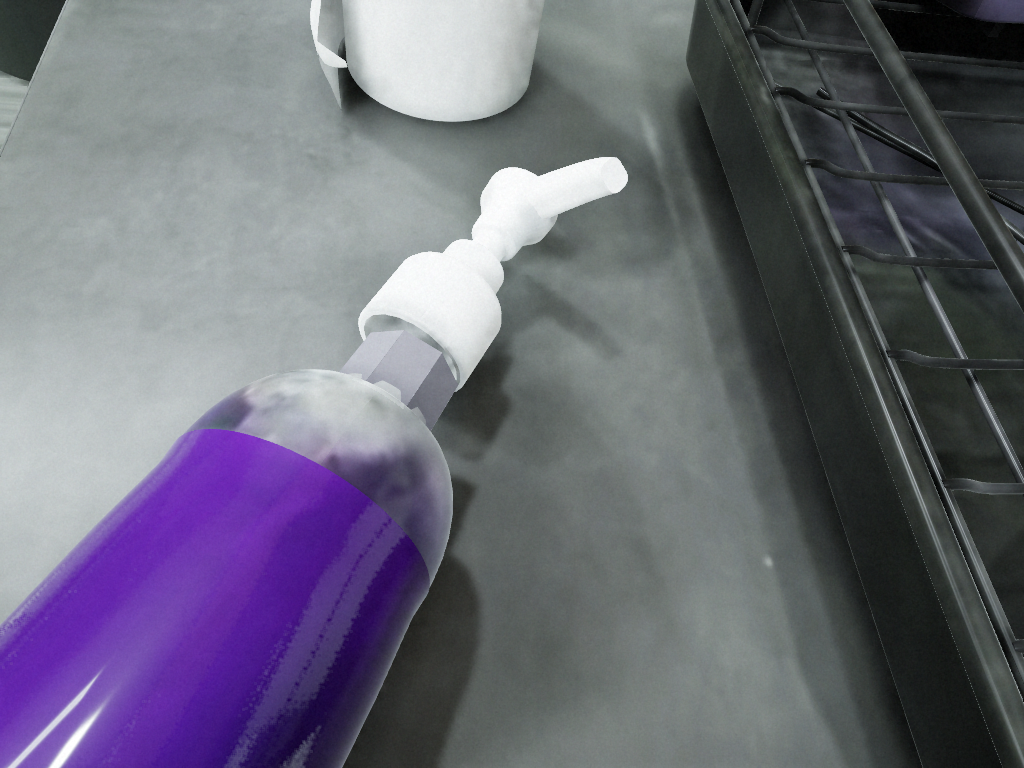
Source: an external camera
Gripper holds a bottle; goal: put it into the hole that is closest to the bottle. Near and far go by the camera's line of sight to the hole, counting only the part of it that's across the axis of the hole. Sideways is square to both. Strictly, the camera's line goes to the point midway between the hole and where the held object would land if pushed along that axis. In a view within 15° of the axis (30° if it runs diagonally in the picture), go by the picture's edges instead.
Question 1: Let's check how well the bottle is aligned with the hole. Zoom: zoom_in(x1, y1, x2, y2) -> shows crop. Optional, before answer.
zoom_in(130, 290, 570, 730)
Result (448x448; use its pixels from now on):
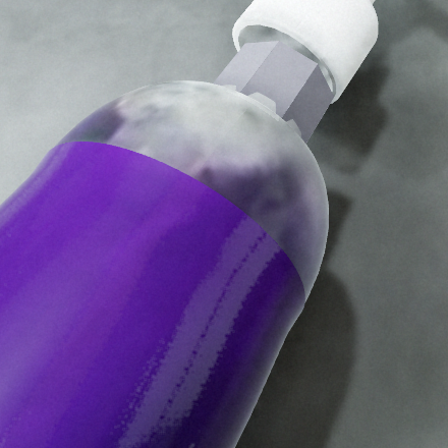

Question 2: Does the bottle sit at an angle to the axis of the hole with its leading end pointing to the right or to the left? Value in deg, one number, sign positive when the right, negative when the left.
-1

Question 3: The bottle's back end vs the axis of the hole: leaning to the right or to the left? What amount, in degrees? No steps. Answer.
Right, 1 degree

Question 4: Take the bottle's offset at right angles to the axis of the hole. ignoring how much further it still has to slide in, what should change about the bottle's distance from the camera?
make it farther

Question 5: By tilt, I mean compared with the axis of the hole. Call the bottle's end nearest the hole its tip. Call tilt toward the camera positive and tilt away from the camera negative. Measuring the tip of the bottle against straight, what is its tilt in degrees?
-11°

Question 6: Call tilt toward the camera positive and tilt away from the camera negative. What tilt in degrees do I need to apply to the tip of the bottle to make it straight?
+11°

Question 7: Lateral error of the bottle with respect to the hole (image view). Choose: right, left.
Right

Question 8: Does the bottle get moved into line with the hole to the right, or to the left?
left

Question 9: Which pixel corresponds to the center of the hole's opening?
x=285, y=64

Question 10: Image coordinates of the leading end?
x=284, y=81

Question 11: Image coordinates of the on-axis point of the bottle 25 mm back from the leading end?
x=221, y=174

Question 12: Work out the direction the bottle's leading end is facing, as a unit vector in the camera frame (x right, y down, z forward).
[0.35, -0.67, 0.66]

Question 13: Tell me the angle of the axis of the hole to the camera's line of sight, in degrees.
63 degrees

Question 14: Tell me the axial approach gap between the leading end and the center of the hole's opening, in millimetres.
6 mm

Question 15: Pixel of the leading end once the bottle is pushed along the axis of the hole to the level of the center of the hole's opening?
x=299, y=60

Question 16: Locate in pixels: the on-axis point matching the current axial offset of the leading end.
x=269, y=85
